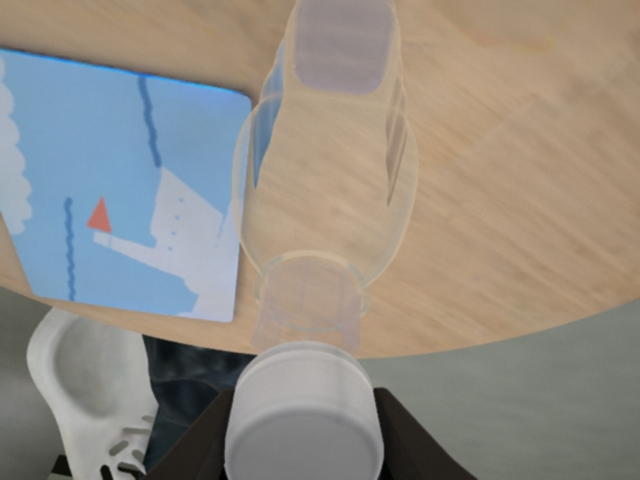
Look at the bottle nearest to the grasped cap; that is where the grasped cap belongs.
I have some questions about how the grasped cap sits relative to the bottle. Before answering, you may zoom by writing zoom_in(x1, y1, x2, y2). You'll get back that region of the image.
zoom_in(160, 220, 420, 480)
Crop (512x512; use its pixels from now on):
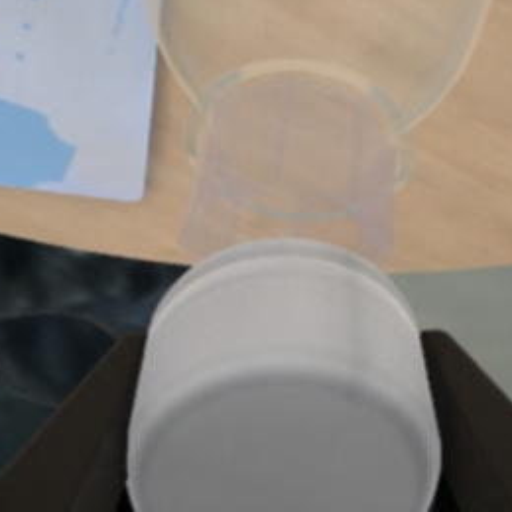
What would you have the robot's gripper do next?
Swing the grasped cap's back end 4 degrees left and 20 degrees to the far side, pivoting on its leading end. Shift the grasped cap 1.2 mm left and 5.3 mm to the near side. Then slide it straight on.
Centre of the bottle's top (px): [284, 247]
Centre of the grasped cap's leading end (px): [283, 336]
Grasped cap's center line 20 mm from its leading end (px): [283, 475]
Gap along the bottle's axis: 9.1 mm
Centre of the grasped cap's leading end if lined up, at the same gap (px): [276, 313]
